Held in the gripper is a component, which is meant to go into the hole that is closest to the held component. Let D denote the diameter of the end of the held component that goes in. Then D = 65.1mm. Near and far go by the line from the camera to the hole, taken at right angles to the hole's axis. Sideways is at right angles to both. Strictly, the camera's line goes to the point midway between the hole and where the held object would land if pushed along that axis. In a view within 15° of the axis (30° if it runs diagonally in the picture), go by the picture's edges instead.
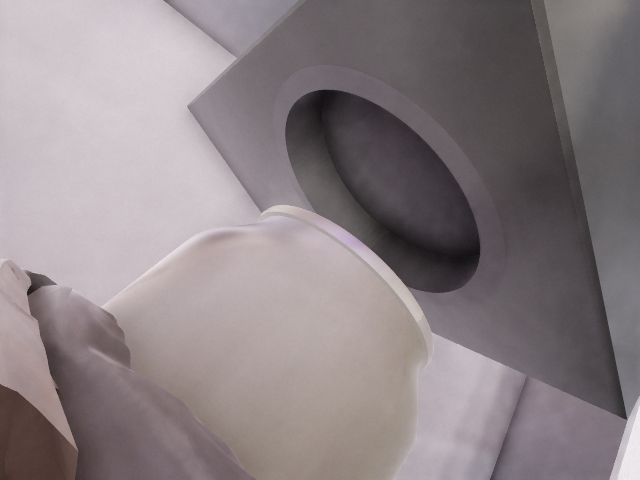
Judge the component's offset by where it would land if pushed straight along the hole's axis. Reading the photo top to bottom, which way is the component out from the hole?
Toward the bottom
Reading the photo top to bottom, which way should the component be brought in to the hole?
Toward the top
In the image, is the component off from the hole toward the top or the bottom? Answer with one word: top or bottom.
bottom
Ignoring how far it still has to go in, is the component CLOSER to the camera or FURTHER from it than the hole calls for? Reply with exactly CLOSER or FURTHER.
CLOSER
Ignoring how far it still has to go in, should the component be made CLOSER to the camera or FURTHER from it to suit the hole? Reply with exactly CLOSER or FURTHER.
FURTHER
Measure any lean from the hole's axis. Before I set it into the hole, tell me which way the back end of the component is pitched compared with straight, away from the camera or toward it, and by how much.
Toward the camera by 6°
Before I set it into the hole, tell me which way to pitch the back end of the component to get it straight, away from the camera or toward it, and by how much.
Away from the camera by 6°
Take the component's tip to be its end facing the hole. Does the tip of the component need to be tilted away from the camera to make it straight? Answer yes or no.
no
